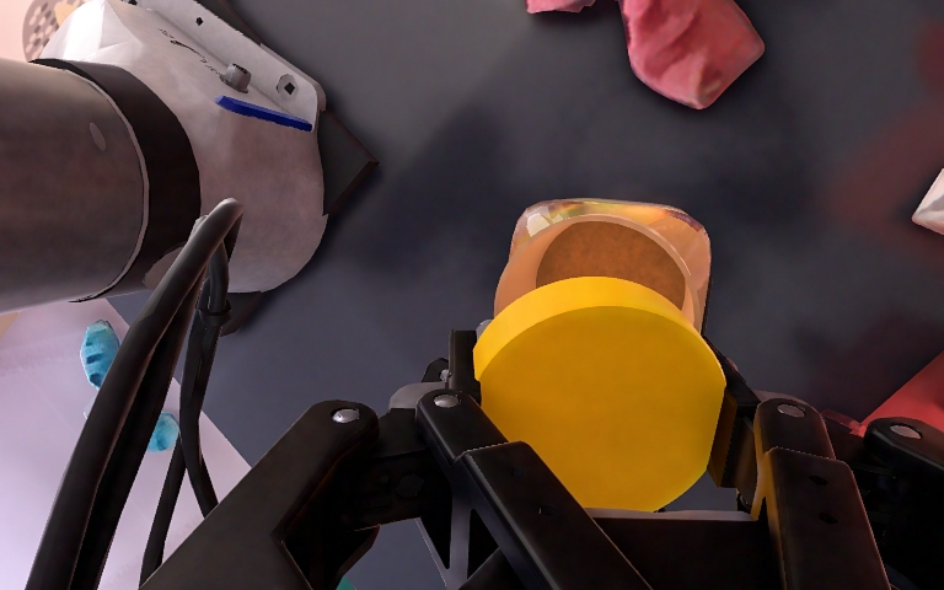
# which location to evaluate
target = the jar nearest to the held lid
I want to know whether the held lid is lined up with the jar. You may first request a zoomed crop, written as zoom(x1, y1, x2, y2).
zoom(270, 90, 770, 590)
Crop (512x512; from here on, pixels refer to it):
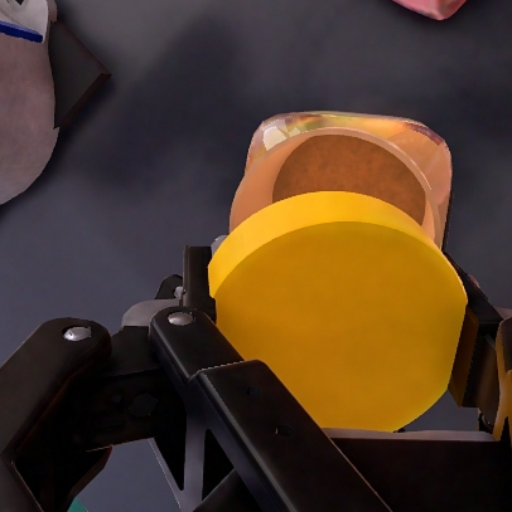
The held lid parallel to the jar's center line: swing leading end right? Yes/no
yes
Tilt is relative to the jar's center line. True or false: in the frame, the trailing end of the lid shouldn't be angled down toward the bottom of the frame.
True
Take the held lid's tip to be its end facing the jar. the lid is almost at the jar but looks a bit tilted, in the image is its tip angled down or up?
its tip is angled up.
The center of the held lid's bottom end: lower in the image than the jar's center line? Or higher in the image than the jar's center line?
lower
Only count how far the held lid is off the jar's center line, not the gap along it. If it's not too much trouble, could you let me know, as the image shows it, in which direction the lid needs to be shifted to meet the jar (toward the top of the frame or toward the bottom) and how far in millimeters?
Toward the top of the frame, 14.8 mm
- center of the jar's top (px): (330, 233)
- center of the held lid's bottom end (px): (322, 305)
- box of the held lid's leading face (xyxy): [199, 191, 446, 404]
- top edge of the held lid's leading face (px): (332, 191)
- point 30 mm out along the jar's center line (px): (315, 258)
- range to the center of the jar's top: 16.8 cm
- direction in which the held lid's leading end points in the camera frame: [-0.01, -0.39, 0.92]
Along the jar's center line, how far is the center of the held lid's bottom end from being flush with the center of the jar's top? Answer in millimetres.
Unclear when looking along the axis: probably 1 to 18 mm. A side view would help.
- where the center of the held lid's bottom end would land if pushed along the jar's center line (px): (329, 288)
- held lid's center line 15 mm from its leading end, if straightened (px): (314, 326)
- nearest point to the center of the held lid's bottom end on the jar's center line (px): (323, 245)
